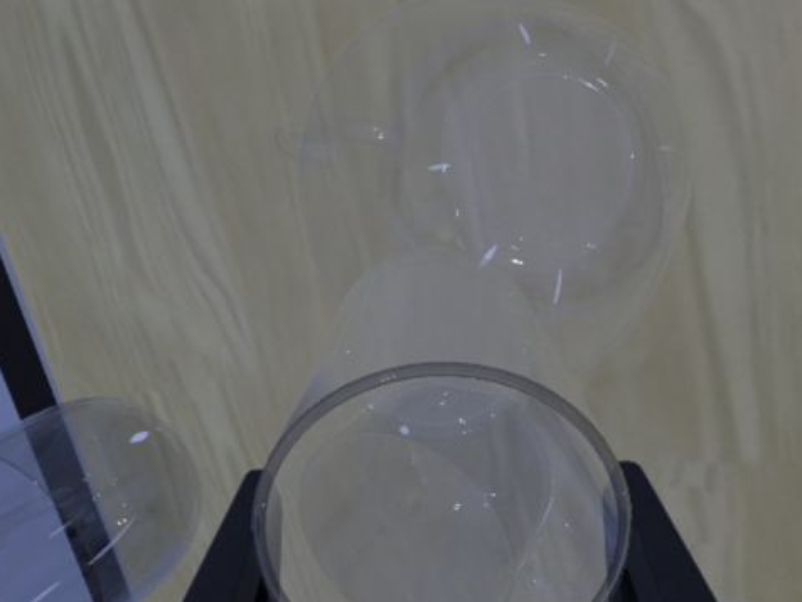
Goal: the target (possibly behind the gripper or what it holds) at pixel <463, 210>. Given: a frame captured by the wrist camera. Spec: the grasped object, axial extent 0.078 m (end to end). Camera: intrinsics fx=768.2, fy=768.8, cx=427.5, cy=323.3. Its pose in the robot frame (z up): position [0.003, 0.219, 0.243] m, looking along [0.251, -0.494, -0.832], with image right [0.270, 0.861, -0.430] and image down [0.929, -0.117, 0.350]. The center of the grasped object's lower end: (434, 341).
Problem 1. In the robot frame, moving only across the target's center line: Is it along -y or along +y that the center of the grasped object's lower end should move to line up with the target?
+y
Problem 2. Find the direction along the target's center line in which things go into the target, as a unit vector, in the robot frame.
[0.00, 0.00, -1.00]
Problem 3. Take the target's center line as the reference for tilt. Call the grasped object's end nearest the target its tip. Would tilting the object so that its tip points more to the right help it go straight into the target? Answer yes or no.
yes
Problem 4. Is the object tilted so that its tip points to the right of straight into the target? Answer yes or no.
no
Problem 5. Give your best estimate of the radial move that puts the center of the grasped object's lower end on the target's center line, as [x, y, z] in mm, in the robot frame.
[-25.9, 5.7, 0.0]
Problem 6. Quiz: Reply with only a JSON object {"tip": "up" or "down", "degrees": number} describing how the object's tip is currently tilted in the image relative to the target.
{"tip": "down", "degrees": 2.9}
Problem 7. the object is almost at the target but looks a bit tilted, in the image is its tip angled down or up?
its tip is angled down.
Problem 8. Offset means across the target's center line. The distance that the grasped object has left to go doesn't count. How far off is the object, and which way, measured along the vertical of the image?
26.4 mm toward the bottom
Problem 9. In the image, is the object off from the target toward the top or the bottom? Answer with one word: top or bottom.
bottom
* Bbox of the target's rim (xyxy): [300, 0, 662, 387]
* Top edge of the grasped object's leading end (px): (434, 244)
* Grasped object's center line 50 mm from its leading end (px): (438, 444)
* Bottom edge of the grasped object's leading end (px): (434, 429)
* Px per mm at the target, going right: 3.7
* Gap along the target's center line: 21.7 mm
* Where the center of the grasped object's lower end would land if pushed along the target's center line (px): (469, 310)
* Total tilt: 25.9 degrees
